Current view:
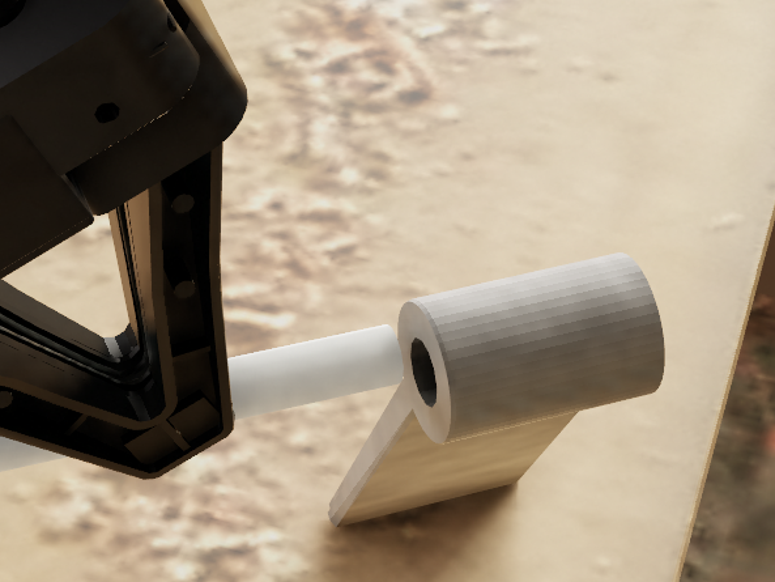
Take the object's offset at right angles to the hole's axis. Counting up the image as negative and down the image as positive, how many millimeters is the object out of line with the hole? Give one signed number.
-3.3 mm
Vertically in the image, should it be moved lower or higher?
Lower
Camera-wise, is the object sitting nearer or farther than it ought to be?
farther
